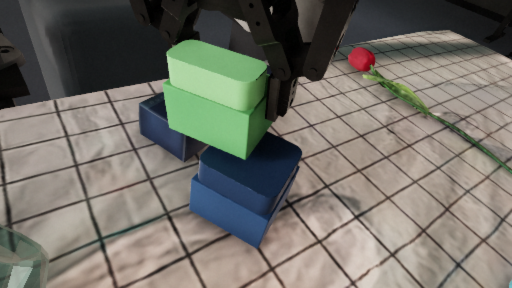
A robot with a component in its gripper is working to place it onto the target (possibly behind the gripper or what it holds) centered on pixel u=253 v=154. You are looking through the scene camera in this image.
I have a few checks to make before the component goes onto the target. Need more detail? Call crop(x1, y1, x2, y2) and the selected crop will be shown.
crop(140, 10, 360, 230)
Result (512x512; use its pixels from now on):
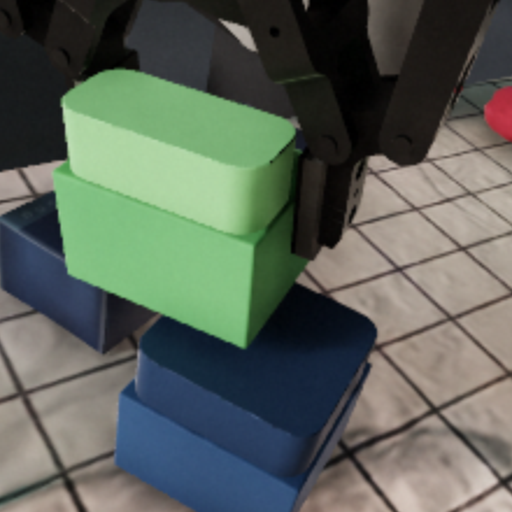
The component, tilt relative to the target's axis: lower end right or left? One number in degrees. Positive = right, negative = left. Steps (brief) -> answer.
Lower end at (205, 253)
50 mm back along its center line: (208, 114)
If it were straight, that would be at (228, 114)
The difference has a component of 18.6 px left
At about 3.63 px/mm, that's 18.6 / 3.63 = 5.1 mm
Its top leans asin(5.1 / 50) = 6° that way, so its lower end points right
Final answer: 6
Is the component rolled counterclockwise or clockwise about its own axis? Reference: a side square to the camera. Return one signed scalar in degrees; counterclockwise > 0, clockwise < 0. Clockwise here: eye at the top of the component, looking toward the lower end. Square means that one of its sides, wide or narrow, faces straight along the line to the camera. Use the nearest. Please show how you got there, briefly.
Across its lower end, its midline runs from (124, 222) to (291, 287)
Square to the camera, that would run from (108, 250) to (300, 256)
So it's rolled about 29° clockwise
Final answer: -29
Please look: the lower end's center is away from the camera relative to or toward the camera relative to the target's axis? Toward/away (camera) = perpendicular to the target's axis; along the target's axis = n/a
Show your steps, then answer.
Lower end at (205, 253), target at (265, 335)
Gap along the axis ≈ 6.4 mm
Pushed straight on, it lands at (202, 268)
Its miss has a component of 52.5 px away from the camera
Scale that way ≈ 2.08 px/mm
Offset = 52.5 / 2.08 = 25.2 mm
Final answer: away
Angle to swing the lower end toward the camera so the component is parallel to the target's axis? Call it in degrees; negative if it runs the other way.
2
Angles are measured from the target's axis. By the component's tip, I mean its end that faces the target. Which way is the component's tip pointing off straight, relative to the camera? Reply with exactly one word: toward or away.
away
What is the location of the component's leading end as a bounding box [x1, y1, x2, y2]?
[66, 178, 329, 350]
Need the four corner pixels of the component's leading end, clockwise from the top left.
(66, 274), (173, 178), (329, 234), (246, 350)
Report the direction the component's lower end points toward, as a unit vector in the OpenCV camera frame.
[-0.08, 0.71, 0.70]
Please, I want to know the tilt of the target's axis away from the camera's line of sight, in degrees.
46°
